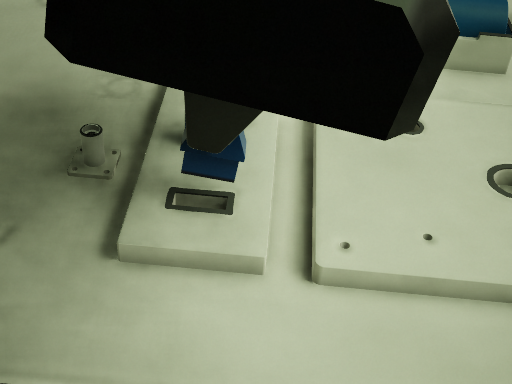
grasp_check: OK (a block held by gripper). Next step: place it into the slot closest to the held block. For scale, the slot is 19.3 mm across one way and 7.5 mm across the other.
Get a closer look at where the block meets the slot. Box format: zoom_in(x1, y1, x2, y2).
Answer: zoom_in(120, 110, 250, 240)
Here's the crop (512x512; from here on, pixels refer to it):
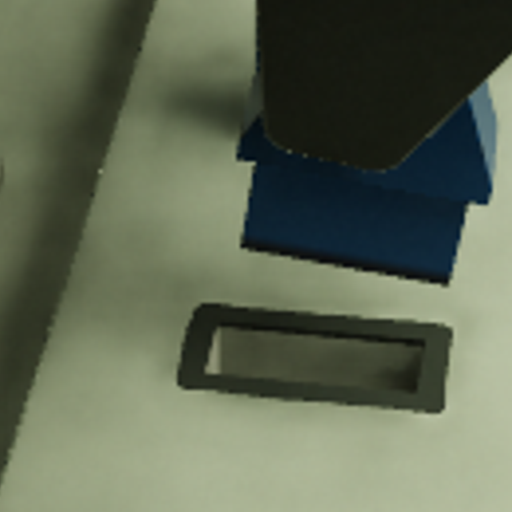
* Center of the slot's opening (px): (315, 356)

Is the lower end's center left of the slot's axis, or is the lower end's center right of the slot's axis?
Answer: Right

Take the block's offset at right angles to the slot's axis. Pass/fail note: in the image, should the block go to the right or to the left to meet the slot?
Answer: To the left
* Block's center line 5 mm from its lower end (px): (357, 199)

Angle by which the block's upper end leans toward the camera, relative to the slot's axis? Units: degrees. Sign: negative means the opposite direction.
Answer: 0.0
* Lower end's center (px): (348, 244)
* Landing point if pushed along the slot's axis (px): (345, 371)
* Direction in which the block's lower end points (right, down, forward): [-0.20, 0.75, 0.63]

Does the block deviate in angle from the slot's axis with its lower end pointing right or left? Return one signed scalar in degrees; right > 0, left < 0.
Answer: -7.9
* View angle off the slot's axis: 49.2°
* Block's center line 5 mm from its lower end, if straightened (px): (349, 198)

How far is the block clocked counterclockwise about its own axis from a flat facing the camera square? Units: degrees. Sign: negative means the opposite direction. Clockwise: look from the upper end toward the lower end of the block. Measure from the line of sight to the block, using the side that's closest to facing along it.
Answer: 1.7
